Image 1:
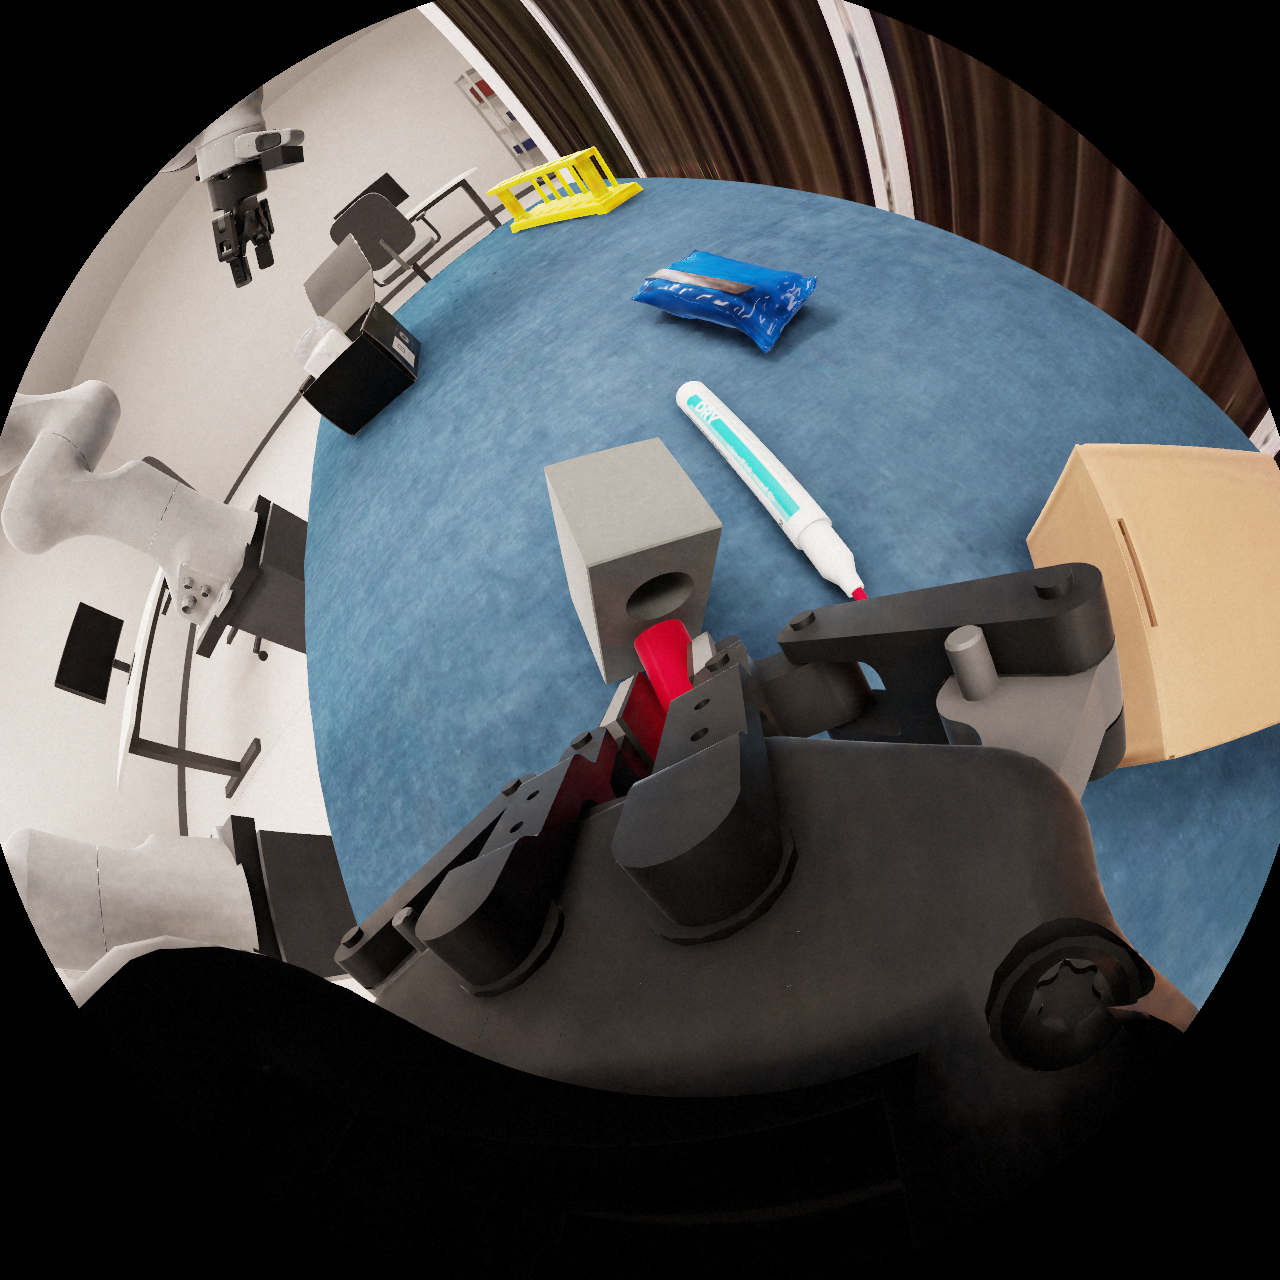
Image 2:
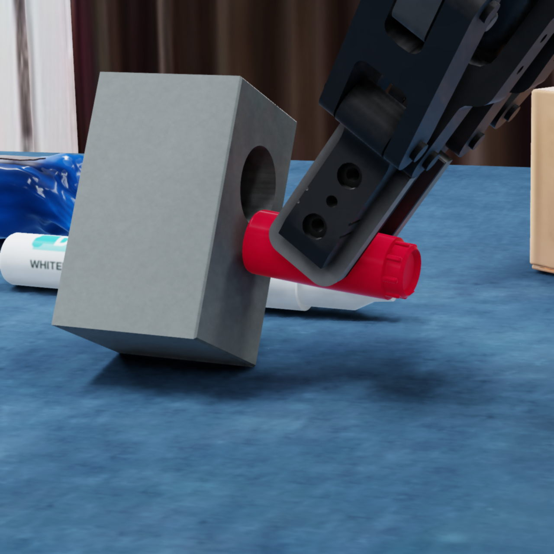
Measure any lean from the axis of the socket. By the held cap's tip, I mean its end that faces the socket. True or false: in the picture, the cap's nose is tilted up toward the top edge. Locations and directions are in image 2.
True
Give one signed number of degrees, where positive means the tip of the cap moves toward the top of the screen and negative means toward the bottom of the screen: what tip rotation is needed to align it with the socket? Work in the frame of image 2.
-6
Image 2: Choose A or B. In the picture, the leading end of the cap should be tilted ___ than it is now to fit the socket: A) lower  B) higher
A
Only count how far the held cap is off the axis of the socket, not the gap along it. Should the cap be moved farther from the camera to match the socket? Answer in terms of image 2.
Yes
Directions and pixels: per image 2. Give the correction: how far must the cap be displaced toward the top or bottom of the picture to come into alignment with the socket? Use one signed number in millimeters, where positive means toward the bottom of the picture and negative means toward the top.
-14 mm
